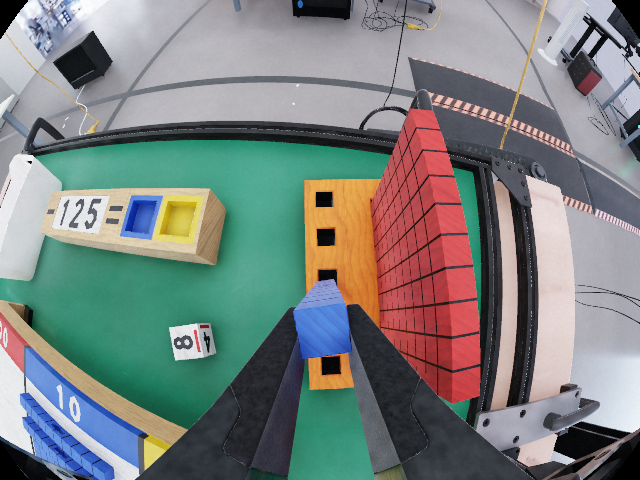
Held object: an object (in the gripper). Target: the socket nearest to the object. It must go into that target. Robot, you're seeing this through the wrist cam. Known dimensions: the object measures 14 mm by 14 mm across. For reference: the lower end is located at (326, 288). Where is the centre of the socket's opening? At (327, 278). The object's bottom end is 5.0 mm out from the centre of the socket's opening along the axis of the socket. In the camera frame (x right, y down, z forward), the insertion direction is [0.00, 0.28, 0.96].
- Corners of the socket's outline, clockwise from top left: (317, 269), (337, 268), (338, 288), (318, 288)
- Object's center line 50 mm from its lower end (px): (326, 295)
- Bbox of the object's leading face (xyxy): [316, 278, 336, 298]
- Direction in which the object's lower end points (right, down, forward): [0.03, 0.10, 0.99]
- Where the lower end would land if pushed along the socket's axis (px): (326, 289)
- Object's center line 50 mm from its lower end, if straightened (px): (328, 280)

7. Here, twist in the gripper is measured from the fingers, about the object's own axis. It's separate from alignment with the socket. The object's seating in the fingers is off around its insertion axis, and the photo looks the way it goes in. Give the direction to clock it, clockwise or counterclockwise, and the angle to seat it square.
clockwise, 6.1°

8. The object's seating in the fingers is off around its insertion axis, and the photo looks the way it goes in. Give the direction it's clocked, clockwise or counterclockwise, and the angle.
counterclockwise, 6.1°

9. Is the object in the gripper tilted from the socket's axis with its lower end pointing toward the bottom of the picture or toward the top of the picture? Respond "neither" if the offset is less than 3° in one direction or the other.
Up

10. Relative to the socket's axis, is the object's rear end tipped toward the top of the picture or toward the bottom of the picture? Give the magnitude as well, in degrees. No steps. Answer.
Down, 10.5°

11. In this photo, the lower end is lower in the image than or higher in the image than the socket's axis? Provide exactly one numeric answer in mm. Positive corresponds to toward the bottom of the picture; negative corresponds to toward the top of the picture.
8.8

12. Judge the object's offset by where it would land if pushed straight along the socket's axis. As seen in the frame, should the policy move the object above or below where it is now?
Above

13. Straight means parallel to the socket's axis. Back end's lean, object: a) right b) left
b
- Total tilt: 10.7°
